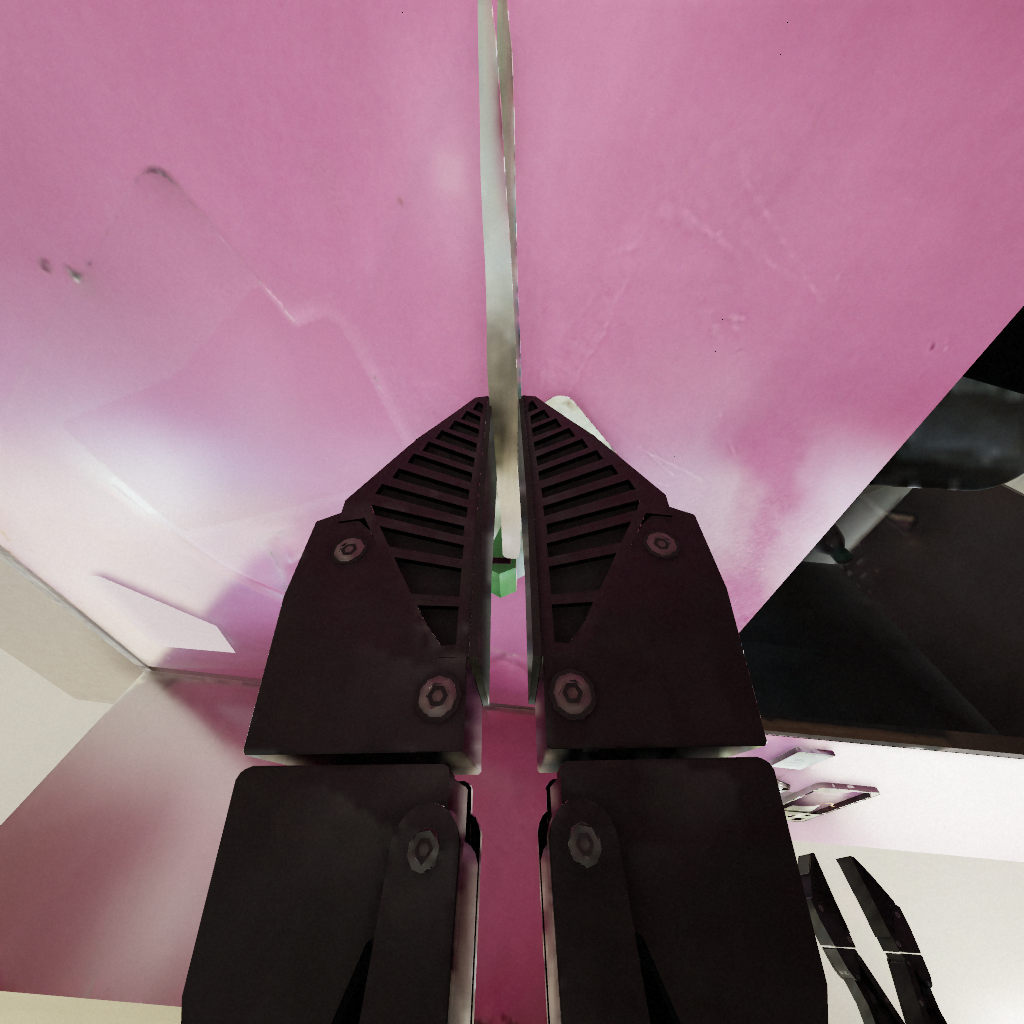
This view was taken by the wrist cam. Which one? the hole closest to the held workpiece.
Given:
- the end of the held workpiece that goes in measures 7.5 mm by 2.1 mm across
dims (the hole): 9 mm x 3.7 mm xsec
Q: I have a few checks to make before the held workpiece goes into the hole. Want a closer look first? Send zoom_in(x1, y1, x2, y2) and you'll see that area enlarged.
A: zoom_in(460, 490, 580, 610)
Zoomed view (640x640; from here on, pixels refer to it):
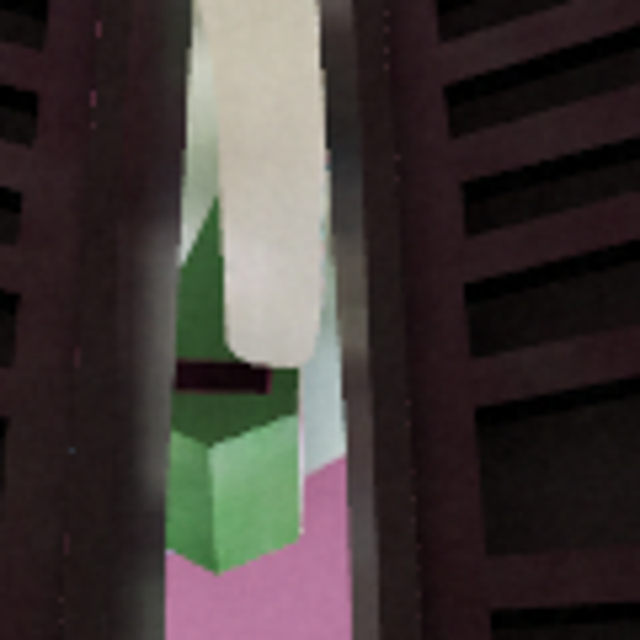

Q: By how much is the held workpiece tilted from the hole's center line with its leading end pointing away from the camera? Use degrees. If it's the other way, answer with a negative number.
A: 15.3

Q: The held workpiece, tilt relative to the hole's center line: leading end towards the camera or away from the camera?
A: Away

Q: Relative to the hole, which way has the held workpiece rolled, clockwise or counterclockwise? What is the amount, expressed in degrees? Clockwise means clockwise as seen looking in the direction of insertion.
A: 5.6 deg clockwise

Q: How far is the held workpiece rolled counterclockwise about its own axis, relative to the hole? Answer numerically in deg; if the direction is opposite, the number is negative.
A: -5.6

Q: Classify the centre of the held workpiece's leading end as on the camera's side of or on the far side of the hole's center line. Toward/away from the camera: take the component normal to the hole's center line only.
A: Camera's side

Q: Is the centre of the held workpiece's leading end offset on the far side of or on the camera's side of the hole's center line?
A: Camera's side

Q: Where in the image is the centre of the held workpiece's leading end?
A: (272, 355)

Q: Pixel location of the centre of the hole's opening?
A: (217, 376)

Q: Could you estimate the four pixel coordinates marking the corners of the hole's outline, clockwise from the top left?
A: (168, 360), (269, 362), (267, 392), (164, 390)

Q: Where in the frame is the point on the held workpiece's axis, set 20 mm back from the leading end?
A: (269, 220)

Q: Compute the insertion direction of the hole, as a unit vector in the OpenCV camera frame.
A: [0.02, 0.79, 0.61]

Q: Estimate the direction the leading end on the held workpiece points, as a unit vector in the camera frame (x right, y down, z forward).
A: [0.01, 0.60, 0.80]

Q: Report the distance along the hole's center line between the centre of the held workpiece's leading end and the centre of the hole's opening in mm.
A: 9.6 mm

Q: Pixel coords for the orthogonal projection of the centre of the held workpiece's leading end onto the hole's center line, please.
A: (213, 297)

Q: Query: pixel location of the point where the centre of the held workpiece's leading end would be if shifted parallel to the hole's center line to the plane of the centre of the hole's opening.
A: (274, 434)
